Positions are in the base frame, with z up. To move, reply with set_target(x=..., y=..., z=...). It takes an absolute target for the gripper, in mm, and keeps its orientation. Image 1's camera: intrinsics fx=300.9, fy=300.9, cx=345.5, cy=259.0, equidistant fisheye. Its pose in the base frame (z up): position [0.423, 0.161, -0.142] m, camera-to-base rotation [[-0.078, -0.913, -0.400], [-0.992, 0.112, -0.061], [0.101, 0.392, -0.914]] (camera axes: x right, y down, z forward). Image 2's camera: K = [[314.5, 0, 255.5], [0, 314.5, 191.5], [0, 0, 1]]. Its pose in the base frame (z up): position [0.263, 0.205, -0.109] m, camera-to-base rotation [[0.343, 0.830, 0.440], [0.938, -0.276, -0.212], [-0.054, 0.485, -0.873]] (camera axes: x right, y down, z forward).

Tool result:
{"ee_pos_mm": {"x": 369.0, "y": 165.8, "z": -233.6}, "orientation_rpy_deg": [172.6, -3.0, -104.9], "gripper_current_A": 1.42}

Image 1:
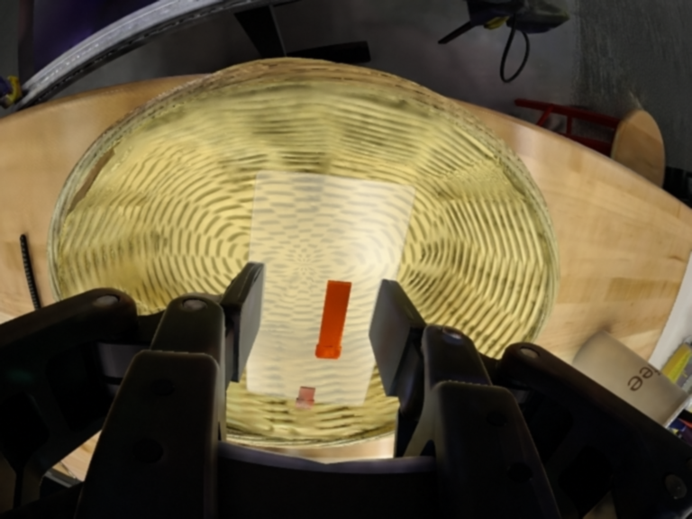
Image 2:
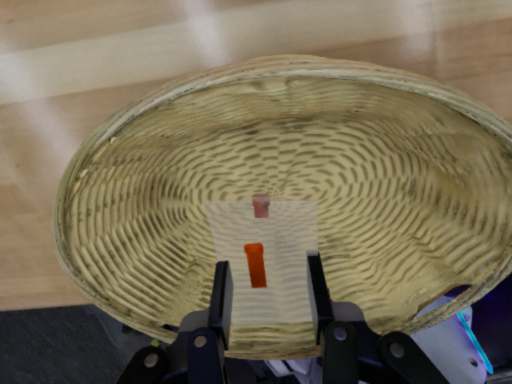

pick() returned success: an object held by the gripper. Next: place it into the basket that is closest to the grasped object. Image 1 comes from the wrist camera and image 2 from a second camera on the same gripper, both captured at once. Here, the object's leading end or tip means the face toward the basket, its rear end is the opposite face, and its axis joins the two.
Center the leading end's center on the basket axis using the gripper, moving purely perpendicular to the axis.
set_target(x=358.9, y=173.3, z=-233.6)
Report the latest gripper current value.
1.42 A
